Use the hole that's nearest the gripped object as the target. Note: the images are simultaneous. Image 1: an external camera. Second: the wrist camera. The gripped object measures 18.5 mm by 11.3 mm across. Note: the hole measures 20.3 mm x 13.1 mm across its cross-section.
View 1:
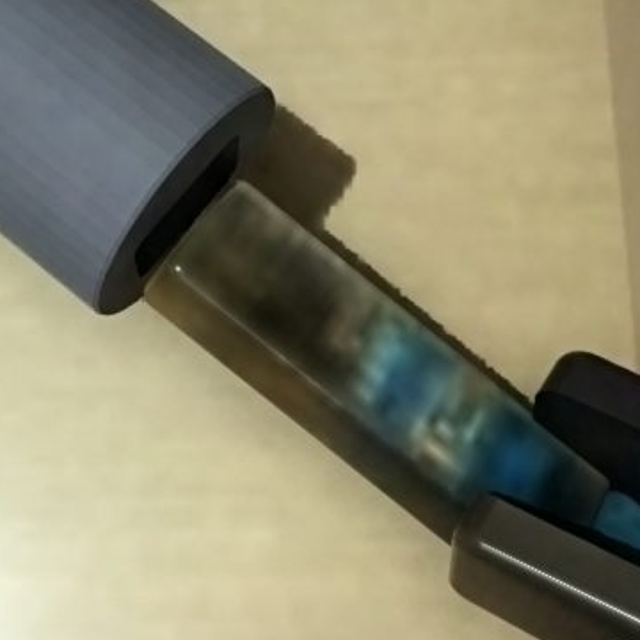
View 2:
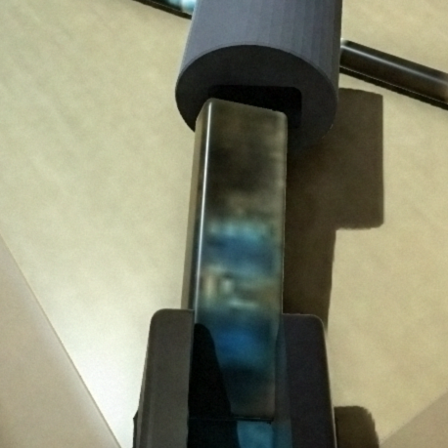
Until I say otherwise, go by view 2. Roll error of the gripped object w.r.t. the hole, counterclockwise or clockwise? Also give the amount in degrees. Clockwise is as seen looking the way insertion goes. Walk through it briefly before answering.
Across its leading end, its midline runs from (200, 105) to (280, 121)
Matched to the hole, that would run from (200, 114) to (283, 113)
So it's rolled about 23° clockwise
=> Clockwise, 23 deg

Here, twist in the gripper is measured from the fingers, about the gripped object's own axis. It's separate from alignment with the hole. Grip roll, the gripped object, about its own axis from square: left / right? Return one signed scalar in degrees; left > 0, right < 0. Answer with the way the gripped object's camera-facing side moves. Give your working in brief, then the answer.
Across its leading end, its midline runs from (200, 105) to (280, 121)
Square in the fingers, that would run from (199, 110) to (283, 117)
So it's rolled about 12° right
=> -12

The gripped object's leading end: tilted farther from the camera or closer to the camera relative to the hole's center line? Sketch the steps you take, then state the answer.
If it were straight, the gripped object would be seen about 48° from end-on
It's seen about 60° from end-on
Its rear end leans 60 - 48 = 12° farther from the camera, so its leading end points closer to the camera
=> Closer

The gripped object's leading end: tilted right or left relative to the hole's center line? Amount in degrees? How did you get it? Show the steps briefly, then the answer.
Leading end at (241, 113)
50 mm back along its center line: (228, 343)
If it were straight, that would be at (208, 324)
The difference has a component of 23.0 px right
At about 5.46 px/mm, that's 23.0 / 5.46 = 4.2 mm
Its rear end leans asin(4.2 / 50) = 5° that way, so its leading end points left
=> Left, 5 deg

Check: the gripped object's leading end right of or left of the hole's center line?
Left
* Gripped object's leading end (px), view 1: (186, 234)
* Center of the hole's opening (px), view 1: (187, 208)
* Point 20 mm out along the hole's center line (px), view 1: (310, 304)
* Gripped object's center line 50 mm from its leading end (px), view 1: (484, 475)
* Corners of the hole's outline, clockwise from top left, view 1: (239, 129), (237, 169), (139, 281), (133, 251)
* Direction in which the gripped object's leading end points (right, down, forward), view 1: [-0.78, -0.62, -0.05]
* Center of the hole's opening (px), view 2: (255, 107)
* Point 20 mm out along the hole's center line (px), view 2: (245, 180)
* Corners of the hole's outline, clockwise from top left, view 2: (206, 84), (301, 87), (301, 129), (213, 126)
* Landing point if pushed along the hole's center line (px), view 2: (242, 106)
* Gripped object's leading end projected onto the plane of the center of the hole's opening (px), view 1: (173, 224)
